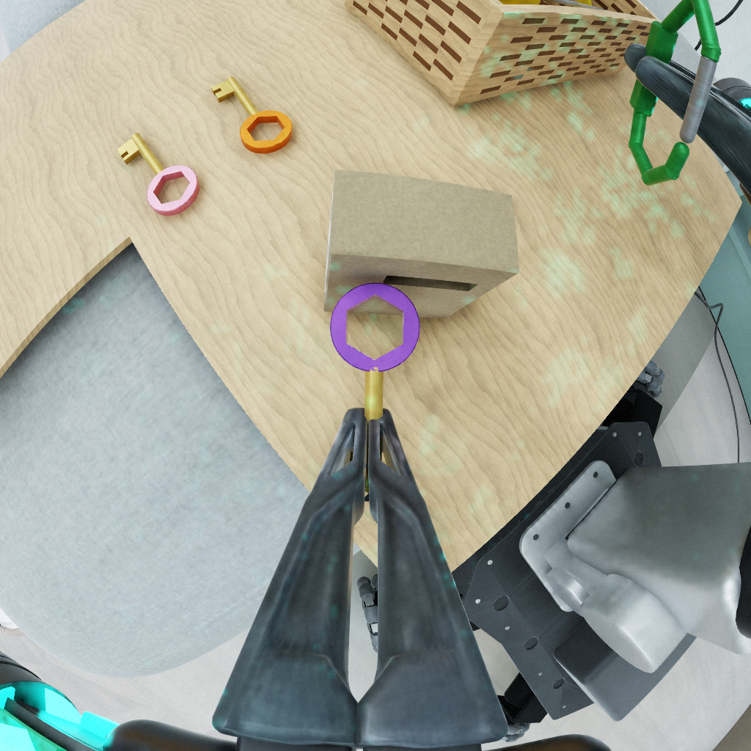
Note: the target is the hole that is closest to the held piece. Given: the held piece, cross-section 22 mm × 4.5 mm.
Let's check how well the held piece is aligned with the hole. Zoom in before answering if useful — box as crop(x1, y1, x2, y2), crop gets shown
crop(220, 180, 590, 550)
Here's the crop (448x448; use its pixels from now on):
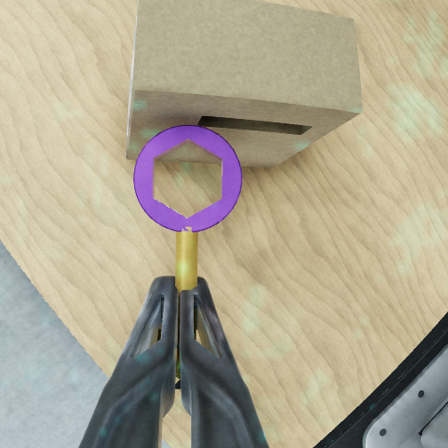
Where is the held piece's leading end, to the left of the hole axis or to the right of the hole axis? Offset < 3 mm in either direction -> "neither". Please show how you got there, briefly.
Leading end at (189, 126), hole at (254, 125)
Gap along the axis ≈ 1.9 mm
Pushed straight in, it lands at (189, 117)
Its miss has a component of 65.7 px left
Scale that way ≈ 4.71 px/mm
Offset = 65.7 / 4.71 = 13.9 mm
Final answer: Left
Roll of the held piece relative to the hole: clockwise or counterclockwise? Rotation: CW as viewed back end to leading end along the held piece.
Counterclockwise
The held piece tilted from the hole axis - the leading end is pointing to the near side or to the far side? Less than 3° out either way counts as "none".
Near side
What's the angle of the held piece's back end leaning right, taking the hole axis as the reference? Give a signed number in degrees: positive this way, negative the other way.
0
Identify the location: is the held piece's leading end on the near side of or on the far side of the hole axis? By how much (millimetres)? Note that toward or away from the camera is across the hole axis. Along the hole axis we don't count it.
Near side, 4.9 mm
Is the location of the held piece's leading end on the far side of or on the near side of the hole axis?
Near side
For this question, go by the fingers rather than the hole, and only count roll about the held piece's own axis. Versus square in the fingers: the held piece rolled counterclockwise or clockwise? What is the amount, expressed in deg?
Counterclockwise, 1°
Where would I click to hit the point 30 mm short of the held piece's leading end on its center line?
(185, 271)
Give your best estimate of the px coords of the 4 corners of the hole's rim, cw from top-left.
(202, 115), (313, 126), (300, 135), (196, 125)
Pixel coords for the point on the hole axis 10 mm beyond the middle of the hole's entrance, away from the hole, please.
(255, 170)
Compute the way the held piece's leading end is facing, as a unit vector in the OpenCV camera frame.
[0.02, -1.00, -0.05]
